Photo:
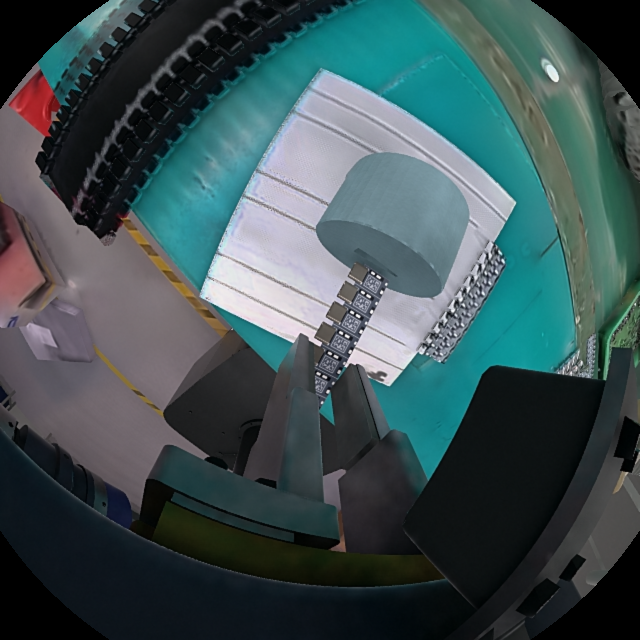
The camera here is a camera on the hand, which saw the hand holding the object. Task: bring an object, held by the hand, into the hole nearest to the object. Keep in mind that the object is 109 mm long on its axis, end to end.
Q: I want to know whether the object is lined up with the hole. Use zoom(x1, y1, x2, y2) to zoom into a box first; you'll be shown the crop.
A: zoom(210, 200, 450, 440)
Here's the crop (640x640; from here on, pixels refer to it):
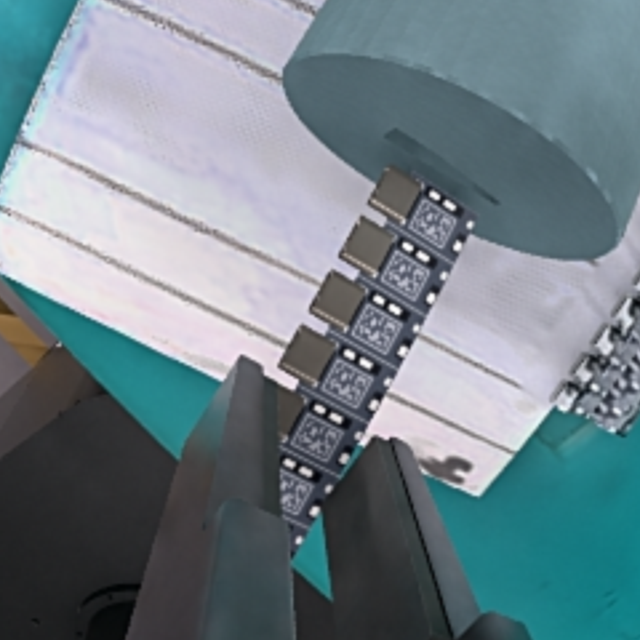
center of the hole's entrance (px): (445, 168)
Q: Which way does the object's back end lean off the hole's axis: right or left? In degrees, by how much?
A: 0°
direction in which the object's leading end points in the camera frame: [0.47, -0.88, 0.06]
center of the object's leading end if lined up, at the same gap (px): (441, 176)
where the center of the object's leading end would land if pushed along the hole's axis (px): (440, 179)
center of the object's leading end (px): (436, 187)
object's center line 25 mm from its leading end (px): (374, 307)
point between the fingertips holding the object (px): (299, 445)
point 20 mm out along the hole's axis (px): (393, 267)
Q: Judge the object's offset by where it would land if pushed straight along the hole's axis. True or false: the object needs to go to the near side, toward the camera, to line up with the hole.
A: True
